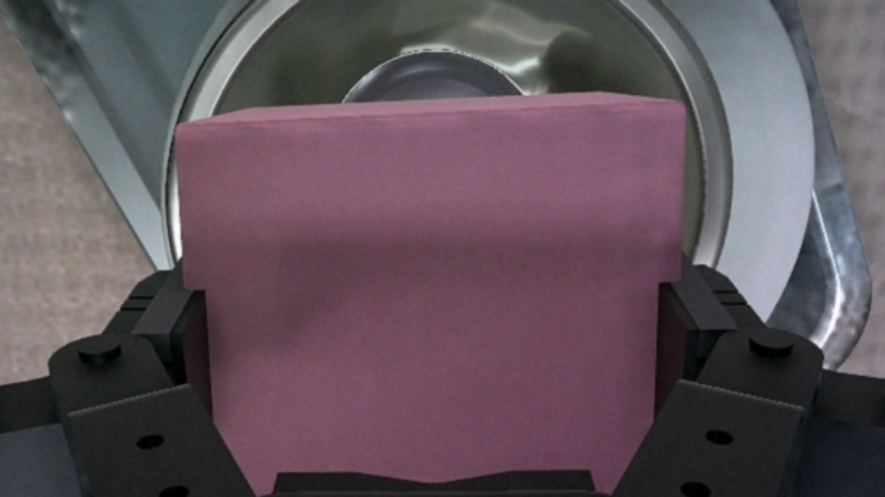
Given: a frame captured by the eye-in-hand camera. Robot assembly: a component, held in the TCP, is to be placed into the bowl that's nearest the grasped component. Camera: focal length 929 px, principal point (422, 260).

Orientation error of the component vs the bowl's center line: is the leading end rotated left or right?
right
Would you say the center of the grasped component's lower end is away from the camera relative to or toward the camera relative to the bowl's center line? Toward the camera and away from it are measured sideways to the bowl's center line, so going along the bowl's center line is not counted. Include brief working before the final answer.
Leading end at (427, 274), bowl at (456, 216)
Gap along the axis ≈ 35.1 mm
Pushed straight in, it lands at (414, 217)
Its miss has a component of 11.4 px toward the camera
Scale that way ≈ 3.93 px/mm
Offset = 11.4 / 3.93 = 2.9 mm
Final answer: toward
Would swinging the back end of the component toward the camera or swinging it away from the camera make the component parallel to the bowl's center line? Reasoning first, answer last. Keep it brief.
Leading end at (427, 274)
50 mm back along its center line: (431, 346)
If it were straight, that would be at (458, 400)
The difference has a component of 56.7 px toward the camera
At about 5.75 px/mm, that's 56.7 / 5.75 = 9.9 mm
Its back end leans asin(9.9 / 50) = 11° that way, so its leading end points away from the camera
Final answer: away
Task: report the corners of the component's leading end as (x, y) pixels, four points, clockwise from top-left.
(240, 99), (607, 91), (601, 435), (262, 444)
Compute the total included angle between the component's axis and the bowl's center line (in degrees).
11 degrees
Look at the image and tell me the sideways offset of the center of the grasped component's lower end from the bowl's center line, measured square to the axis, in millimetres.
10.0 mm
